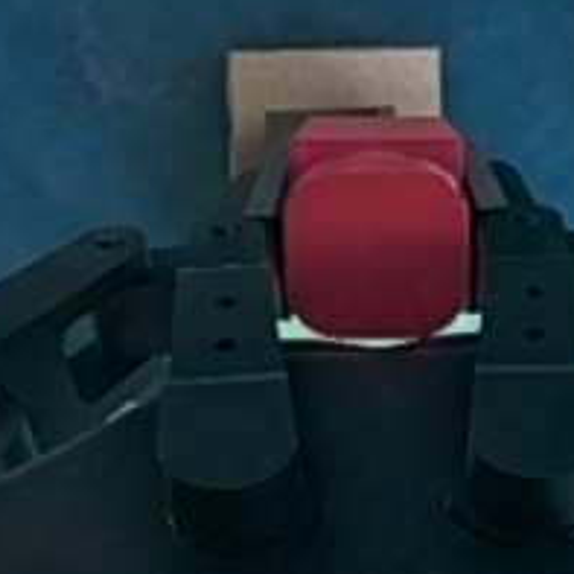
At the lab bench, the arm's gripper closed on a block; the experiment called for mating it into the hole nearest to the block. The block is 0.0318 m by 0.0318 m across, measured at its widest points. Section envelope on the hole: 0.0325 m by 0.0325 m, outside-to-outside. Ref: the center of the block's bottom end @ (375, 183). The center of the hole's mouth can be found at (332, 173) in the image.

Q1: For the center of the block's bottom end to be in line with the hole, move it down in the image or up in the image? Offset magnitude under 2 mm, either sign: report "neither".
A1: neither

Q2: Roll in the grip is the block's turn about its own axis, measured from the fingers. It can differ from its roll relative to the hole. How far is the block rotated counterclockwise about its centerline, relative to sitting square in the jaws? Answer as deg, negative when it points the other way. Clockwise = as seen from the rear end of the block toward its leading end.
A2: -2

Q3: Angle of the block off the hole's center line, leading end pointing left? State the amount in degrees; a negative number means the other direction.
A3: -13

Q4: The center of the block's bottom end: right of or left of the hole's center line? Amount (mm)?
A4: 8 mm right

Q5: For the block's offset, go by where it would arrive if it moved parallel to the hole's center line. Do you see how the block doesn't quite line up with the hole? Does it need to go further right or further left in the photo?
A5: It needs to go further left.
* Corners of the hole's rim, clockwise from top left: (265, 110), (394, 105), (397, 230), (270, 239)

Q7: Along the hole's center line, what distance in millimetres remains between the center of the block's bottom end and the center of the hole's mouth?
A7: Can't tell exactly when looking along the axis: about 0 to 15 mm. A look from the side would help.
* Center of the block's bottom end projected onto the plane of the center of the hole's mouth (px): (365, 175)
